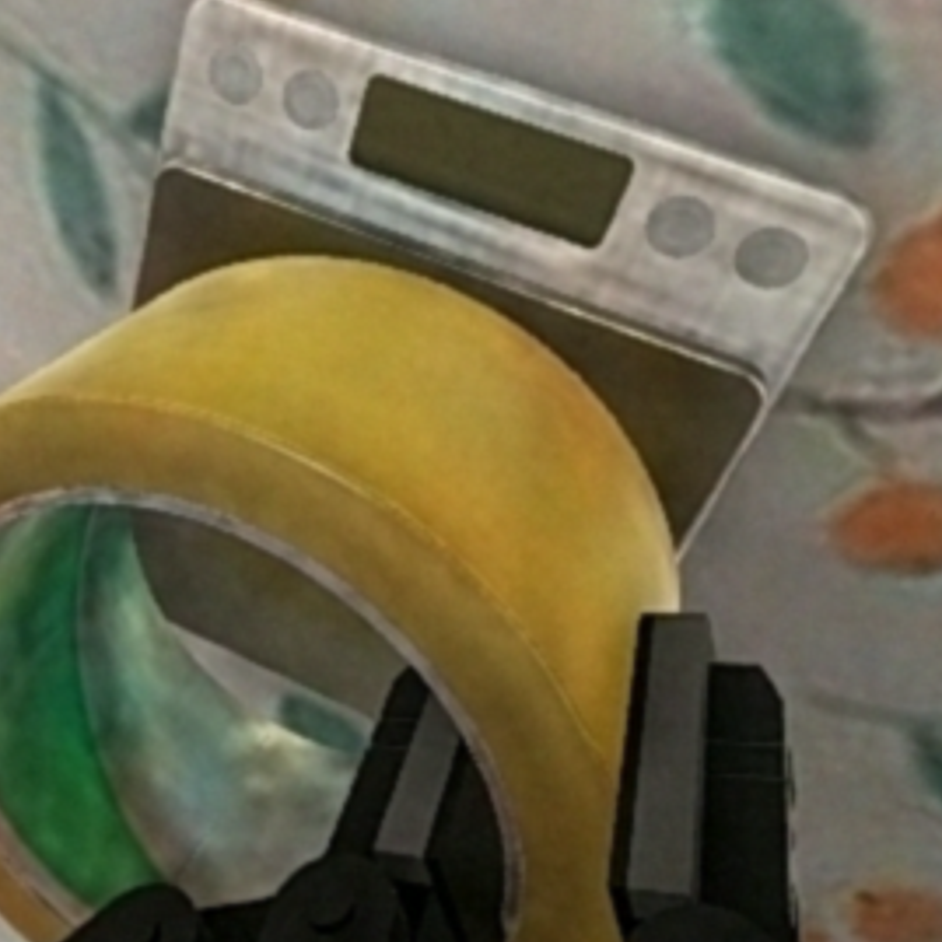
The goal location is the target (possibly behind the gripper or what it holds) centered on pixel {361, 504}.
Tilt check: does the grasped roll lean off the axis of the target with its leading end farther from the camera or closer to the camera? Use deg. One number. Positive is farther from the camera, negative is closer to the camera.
2.4
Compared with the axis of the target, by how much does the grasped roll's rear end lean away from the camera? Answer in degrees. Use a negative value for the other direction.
-2.4
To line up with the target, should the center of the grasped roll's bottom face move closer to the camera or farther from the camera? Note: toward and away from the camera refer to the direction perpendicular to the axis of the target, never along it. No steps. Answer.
farther
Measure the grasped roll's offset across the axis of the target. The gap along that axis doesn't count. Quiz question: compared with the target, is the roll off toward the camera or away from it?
Toward it
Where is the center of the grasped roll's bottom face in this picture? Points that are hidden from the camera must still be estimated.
[337, 564]
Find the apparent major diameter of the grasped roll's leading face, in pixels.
653 px
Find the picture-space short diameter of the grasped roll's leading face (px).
511 px
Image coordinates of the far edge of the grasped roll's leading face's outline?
[234, 751]
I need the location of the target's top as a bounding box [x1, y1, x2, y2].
[82, 150, 786, 797]
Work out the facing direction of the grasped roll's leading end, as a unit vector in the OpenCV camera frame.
[0.42, -0.40, 0.81]
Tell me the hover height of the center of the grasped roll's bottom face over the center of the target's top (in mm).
20.8 mm
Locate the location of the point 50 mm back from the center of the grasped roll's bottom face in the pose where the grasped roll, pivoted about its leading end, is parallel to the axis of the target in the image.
[209, 801]
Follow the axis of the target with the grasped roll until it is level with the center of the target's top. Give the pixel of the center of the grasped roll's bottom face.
[373, 496]
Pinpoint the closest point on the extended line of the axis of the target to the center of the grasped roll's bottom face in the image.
[324, 573]
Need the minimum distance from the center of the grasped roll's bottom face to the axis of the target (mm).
3.2 mm
